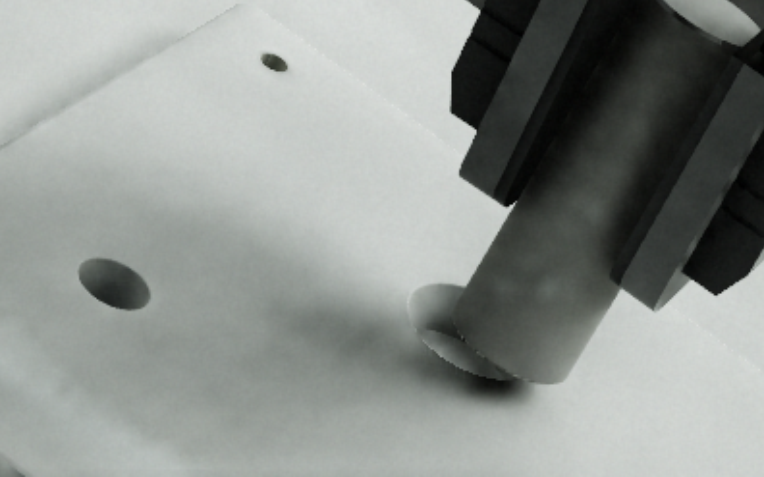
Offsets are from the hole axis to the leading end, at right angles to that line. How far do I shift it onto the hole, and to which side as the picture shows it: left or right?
4.7 mm to the left
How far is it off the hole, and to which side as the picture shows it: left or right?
4.7 mm to the right
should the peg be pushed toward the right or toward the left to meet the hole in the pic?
toward the left
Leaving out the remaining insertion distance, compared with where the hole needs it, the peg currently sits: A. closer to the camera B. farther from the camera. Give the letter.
A
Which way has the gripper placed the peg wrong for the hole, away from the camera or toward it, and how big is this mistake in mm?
Toward the camera, 5.3 mm.
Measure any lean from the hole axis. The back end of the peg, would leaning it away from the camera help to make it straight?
No
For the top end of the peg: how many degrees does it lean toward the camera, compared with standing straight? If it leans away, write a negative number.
-10°
